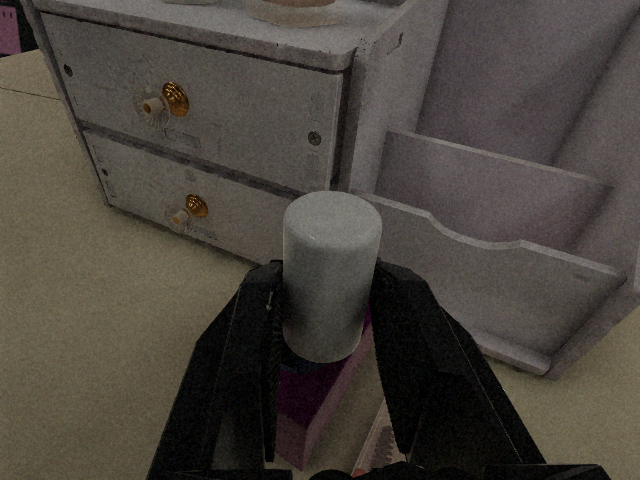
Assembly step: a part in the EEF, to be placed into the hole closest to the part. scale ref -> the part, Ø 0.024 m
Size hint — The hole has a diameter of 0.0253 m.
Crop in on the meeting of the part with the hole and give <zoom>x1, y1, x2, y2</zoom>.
<zoom>150, 100, 530, 480</zoom>
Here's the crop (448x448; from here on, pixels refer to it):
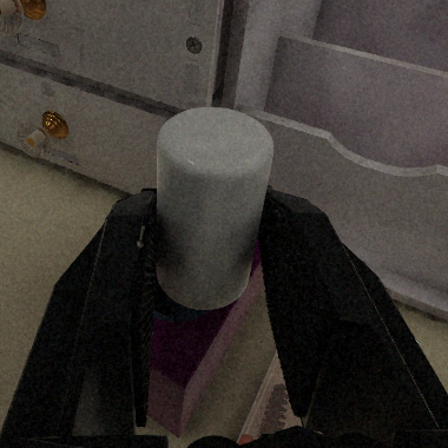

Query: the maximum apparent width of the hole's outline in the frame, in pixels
85 px

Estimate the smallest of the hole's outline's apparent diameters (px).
73 px

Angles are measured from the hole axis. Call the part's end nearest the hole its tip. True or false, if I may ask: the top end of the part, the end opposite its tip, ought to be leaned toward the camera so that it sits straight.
True

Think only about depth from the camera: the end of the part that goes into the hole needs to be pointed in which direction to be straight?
Away from the camera

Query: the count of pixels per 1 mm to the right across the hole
3.3

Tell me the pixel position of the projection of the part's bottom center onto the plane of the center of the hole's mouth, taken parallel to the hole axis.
(198, 302)

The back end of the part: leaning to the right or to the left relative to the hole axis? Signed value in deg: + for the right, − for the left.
-0.8

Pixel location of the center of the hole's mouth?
(177, 276)

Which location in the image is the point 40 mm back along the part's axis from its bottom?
(215, 143)

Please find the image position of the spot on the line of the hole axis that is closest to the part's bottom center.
(179, 242)

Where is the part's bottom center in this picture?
(202, 269)

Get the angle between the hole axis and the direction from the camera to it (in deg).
33.3 degrees

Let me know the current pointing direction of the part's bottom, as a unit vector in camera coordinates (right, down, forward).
[-0.06, 0.78, 0.62]

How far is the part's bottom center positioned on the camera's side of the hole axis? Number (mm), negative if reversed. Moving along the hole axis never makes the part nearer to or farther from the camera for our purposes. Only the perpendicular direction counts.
+7.9

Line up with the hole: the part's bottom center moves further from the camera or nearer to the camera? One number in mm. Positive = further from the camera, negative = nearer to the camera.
+7.9
